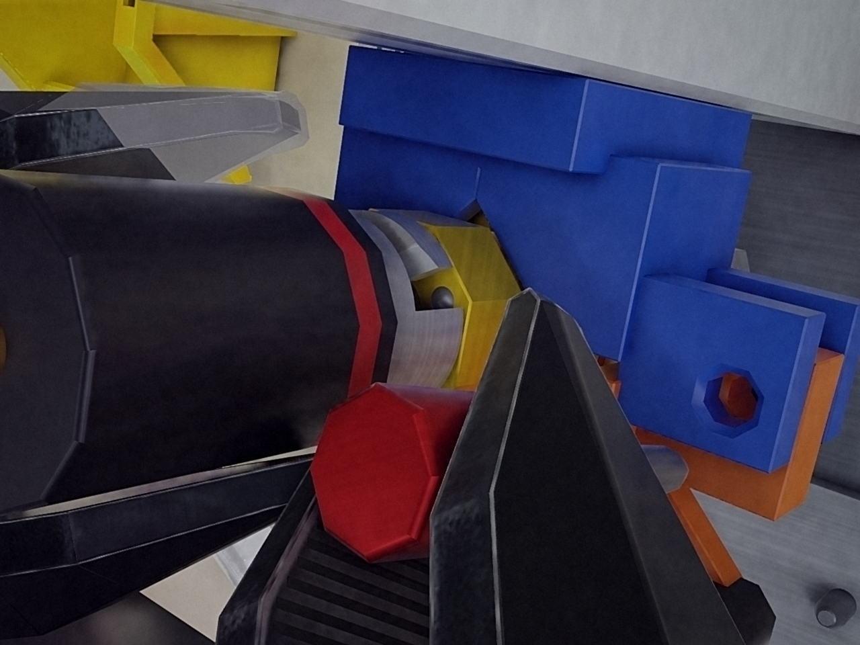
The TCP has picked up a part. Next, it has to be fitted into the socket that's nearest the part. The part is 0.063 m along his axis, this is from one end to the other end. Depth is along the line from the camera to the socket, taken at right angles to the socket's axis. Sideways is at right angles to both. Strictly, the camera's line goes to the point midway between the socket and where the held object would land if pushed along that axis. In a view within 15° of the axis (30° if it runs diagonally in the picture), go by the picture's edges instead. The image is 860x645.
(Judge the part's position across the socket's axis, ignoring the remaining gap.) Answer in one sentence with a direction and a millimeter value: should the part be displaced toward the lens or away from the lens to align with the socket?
It should be displaced 8 mm toward the lens.

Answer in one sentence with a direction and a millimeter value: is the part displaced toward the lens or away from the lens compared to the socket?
It is displaced 8 mm away from the lens.

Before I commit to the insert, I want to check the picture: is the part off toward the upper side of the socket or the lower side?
It's off toward the lower side in the picture.

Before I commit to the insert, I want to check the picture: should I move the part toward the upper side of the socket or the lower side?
Move it toward the upper side in the picture.

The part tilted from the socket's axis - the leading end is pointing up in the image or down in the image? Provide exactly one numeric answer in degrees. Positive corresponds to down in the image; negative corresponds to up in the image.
+10

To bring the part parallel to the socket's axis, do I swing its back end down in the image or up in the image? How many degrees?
Down, 10°

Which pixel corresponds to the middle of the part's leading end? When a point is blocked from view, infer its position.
(680, 470)

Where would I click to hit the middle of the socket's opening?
(727, 400)

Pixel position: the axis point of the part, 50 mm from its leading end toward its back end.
(454, 471)

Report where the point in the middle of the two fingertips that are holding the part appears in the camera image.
(451, 377)

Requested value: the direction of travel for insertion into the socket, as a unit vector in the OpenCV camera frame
[0.61, -0.08, 0.79]

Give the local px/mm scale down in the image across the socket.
7.4

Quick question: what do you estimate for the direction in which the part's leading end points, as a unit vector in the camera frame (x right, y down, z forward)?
[0.63, 0.11, 0.77]

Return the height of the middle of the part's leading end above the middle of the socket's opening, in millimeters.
6 mm

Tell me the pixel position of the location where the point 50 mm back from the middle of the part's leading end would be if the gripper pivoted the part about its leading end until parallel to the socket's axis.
(465, 568)

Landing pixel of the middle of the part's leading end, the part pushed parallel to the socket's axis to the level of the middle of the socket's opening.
(698, 461)
